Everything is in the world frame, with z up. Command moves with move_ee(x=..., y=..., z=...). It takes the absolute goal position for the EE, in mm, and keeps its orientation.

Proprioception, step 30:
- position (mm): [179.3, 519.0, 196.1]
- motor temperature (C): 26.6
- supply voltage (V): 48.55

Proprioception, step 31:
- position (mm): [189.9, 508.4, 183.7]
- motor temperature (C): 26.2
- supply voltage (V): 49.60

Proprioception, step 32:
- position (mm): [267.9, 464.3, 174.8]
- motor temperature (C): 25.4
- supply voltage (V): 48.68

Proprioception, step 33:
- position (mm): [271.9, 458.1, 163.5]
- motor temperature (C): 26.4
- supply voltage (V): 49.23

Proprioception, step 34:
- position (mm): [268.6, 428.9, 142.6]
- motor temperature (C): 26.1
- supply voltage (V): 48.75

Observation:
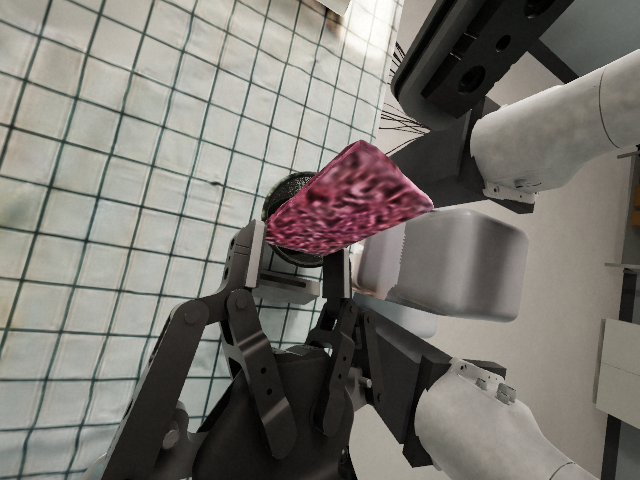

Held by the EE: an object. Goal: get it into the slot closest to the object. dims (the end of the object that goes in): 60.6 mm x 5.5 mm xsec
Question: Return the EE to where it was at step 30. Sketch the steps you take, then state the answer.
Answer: Now at [268.6, 428.9, 142.6]
Move by [-89.3, 90.1, 53.5]
x: 268.6 - 89.3 = 179.3
y: 428.9 + 90.1 = 519.0
z: 142.6 + 53.5 = 196.1
Answer: move_ee(x=179.3, y=519.0, z=196.1)
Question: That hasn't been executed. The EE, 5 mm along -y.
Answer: move_ee(x=268.6, y=423.9, z=142.6)
